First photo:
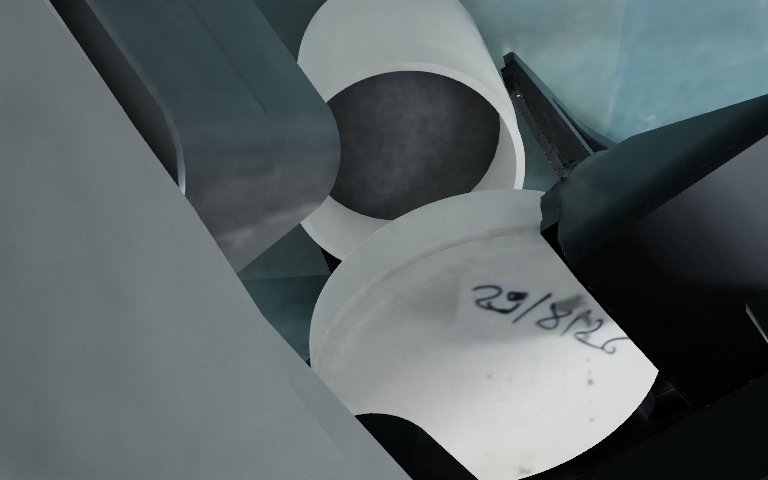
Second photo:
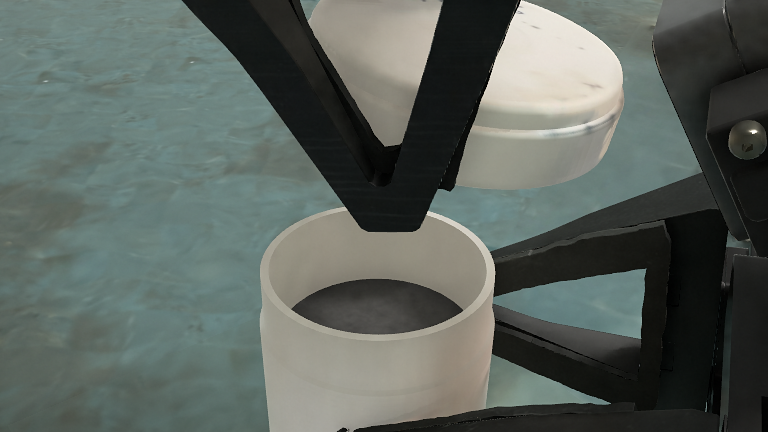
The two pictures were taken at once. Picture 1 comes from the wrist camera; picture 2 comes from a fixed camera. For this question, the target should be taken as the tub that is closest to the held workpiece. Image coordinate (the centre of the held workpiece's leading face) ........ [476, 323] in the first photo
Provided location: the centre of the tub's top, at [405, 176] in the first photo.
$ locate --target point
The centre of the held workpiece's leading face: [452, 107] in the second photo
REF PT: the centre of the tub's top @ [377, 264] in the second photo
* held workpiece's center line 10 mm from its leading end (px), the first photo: [489, 363]
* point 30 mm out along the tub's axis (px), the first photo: [416, 250]
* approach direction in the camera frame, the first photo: [-0.04, -0.54, 0.84]
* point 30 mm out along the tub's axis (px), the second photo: [378, 145]
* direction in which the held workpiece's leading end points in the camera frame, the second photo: [-0.16, 0.82, 0.54]
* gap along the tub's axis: 40 mm
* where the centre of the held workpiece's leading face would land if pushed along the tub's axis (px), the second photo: [442, 270]
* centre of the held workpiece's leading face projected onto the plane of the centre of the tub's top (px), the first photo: [452, 214]
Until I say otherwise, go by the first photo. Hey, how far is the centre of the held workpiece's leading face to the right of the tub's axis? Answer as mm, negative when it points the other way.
9
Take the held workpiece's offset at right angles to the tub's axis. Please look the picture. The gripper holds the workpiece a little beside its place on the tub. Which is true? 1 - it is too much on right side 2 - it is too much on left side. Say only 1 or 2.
1
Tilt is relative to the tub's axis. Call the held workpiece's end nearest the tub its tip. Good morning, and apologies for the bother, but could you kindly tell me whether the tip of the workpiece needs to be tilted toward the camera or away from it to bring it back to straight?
Away
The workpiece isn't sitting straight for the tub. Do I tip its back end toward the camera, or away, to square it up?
Toward
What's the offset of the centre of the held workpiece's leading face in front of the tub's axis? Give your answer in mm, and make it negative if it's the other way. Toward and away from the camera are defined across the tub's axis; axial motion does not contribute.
-12
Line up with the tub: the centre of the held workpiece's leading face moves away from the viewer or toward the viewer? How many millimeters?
toward, 12 mm
